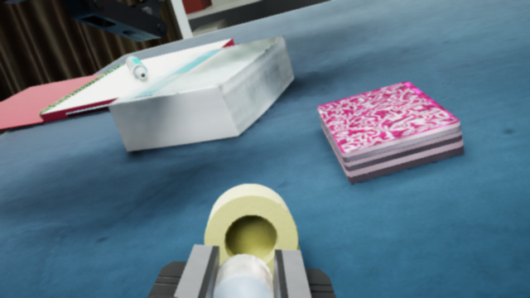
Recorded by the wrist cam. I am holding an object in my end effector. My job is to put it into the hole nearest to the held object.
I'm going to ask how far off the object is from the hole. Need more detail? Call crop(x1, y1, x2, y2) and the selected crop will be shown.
crop(190, 178, 310, 298)
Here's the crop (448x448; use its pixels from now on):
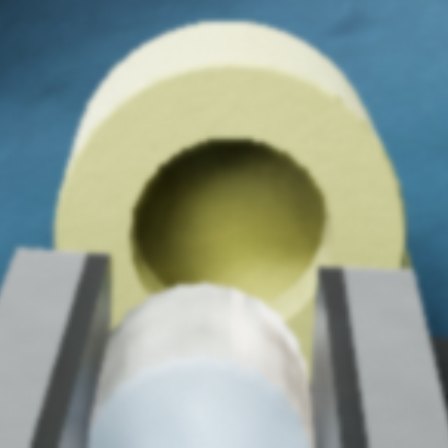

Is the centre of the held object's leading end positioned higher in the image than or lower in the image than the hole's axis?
lower

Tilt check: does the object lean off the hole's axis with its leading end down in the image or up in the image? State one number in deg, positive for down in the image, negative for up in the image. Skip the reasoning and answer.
-2

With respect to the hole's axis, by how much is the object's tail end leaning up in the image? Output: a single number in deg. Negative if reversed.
-2
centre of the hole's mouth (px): (231, 237)
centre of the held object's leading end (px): (201, 386)
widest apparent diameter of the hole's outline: 203 px
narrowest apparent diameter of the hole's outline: 199 px
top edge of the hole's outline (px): (231, 137)
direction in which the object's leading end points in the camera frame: [-0.02, -0.11, 0.99]
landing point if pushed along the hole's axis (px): (198, 253)
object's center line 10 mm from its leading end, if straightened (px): (202, 428)
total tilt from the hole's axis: 3 deg
